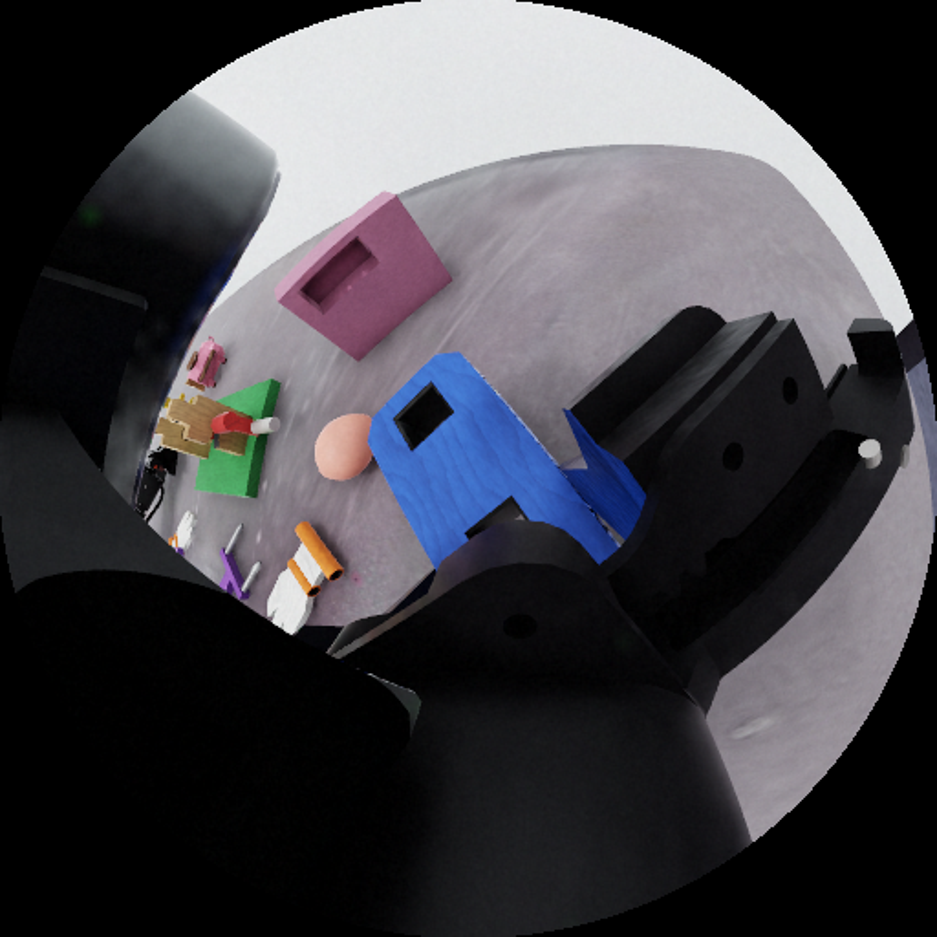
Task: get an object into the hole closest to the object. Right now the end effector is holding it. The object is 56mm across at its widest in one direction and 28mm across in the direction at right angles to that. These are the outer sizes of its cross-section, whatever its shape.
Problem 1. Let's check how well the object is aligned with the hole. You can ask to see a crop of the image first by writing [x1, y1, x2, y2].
[150, 100, 660, 610]
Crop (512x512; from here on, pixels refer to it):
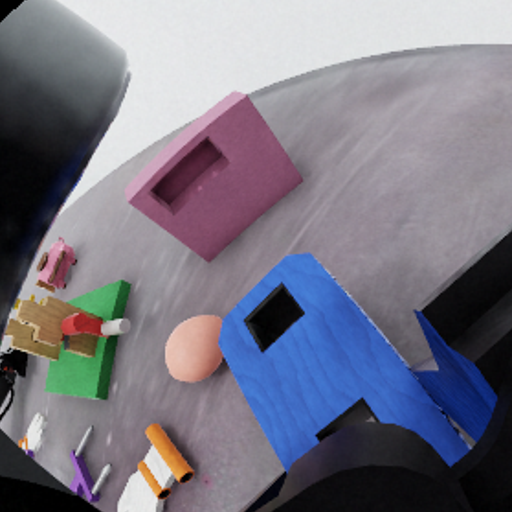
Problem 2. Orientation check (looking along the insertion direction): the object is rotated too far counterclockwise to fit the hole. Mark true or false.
True
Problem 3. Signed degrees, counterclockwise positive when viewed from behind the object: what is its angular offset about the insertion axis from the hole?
+5
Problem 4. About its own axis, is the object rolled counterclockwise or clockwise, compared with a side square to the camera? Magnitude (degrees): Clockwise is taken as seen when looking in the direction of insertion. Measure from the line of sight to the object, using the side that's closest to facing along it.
Counterclockwise, 15°
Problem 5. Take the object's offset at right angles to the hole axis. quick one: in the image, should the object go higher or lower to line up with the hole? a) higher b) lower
a
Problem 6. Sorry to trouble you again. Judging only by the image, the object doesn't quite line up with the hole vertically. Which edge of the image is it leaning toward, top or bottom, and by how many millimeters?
Bottom, 9.3 mm
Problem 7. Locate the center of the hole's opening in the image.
[189, 176]
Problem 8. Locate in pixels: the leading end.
[270, 298]
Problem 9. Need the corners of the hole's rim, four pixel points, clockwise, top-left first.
[146, 193], [207, 135], [231, 162], [174, 215]
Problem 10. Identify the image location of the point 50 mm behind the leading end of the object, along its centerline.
[328, 382]
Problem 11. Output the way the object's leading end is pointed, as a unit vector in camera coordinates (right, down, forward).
[-0.52, -0.75, 0.40]
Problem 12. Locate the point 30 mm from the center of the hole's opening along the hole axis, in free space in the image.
[200, 191]
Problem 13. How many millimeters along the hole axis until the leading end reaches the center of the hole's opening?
Can't tell exactly from this far: roughly 130 to 157 mm. A closer look would settle it.
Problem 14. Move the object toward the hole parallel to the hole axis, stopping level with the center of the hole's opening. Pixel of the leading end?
[191, 187]
